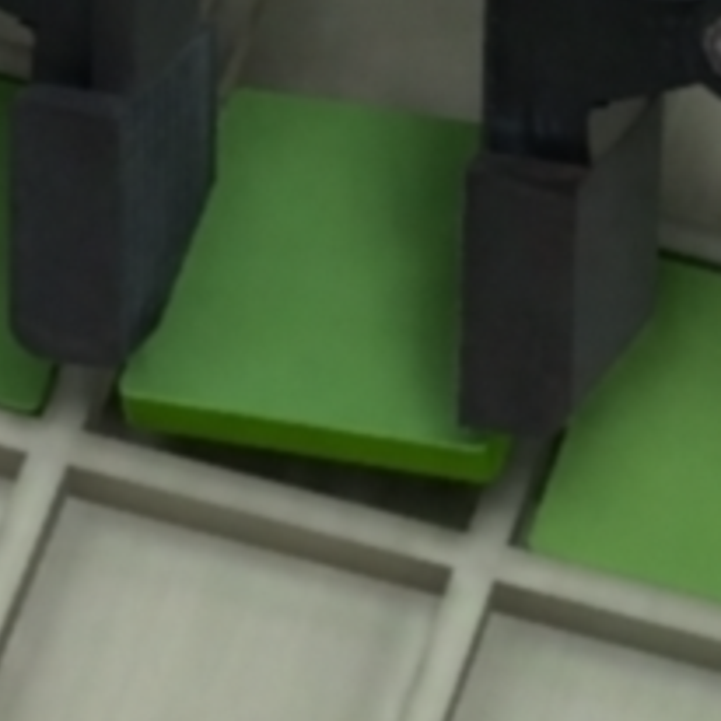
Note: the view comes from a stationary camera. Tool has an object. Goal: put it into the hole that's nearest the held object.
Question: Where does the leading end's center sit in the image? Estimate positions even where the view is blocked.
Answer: (366, 298)
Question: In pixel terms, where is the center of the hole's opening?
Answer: (333, 326)
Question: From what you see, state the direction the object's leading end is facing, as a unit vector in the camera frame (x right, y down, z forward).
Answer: [0.15, 0.58, 0.80]
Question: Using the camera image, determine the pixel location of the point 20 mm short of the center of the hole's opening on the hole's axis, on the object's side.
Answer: (340, 143)
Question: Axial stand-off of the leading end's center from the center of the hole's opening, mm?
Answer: 4.3 mm
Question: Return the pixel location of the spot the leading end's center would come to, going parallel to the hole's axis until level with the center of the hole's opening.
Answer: (364, 336)
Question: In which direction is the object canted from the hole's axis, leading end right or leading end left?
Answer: Right
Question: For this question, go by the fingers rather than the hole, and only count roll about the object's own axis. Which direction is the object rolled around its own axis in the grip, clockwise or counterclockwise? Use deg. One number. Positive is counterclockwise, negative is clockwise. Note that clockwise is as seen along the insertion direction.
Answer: 0.1
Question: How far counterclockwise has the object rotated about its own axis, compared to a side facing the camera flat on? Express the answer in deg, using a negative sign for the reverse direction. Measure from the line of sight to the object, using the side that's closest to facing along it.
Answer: -29.2
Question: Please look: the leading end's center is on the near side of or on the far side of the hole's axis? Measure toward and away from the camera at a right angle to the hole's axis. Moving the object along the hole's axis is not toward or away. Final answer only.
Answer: Near side
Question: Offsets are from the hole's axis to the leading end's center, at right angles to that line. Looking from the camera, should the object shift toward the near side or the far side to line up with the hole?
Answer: Far side
